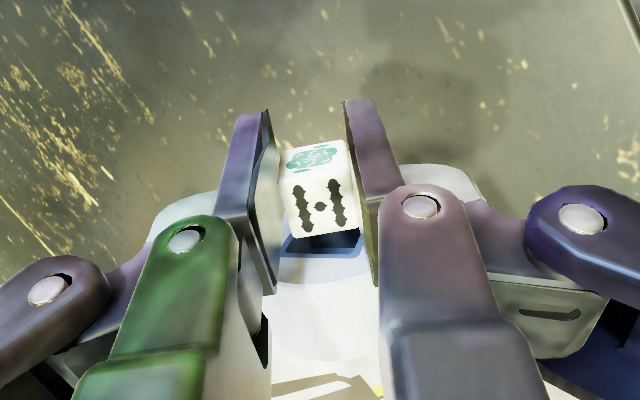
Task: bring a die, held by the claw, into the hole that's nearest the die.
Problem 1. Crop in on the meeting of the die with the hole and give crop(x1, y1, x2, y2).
crop(230, 140, 390, 300)
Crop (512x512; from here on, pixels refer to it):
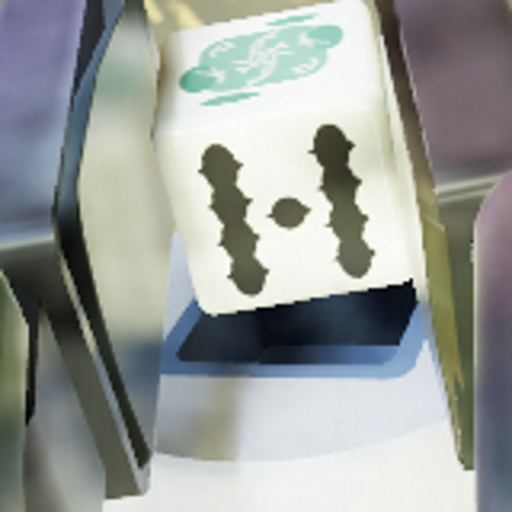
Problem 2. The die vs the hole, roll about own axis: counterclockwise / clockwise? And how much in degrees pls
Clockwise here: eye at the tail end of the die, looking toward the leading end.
counterclockwise, 18 deg
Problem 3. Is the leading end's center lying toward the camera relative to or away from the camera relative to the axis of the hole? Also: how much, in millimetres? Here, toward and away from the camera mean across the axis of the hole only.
0 mm
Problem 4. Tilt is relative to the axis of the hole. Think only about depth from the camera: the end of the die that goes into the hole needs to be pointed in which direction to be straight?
Toward the camera
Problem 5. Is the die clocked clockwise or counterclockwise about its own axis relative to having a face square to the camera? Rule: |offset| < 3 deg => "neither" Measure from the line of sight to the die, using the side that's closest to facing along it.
clockwise
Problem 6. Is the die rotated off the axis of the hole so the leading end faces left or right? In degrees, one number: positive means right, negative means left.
+1
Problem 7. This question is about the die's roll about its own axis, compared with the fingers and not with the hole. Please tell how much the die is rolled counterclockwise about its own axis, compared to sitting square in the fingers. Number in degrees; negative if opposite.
+1
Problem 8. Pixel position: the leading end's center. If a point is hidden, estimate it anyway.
(306, 243)
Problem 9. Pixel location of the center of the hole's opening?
(311, 302)
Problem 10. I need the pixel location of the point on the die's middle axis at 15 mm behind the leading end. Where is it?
(268, 68)
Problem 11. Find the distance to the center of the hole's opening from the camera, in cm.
10.8 cm
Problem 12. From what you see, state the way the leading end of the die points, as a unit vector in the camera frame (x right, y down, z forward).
[0.18, 0.83, 0.52]
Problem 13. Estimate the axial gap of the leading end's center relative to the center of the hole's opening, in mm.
5 mm
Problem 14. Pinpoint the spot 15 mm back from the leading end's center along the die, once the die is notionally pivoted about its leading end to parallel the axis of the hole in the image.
(269, 58)
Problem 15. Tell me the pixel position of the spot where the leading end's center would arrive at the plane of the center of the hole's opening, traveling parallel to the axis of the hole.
(318, 302)
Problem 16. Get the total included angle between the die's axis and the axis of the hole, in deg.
7 deg
